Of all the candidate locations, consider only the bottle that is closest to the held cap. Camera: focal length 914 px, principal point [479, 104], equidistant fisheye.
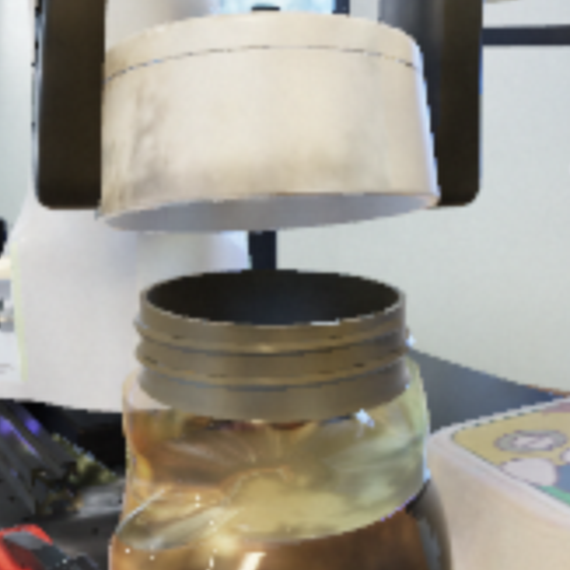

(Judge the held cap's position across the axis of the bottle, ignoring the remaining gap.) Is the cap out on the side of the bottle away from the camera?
No

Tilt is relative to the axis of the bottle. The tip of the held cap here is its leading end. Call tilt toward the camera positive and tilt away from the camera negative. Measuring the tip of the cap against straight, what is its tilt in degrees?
+13°

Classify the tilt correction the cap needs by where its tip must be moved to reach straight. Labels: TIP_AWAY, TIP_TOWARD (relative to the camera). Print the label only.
TIP_AWAY

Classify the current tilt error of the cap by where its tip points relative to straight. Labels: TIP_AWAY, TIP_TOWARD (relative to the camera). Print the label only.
TIP_TOWARD

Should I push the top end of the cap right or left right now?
Right
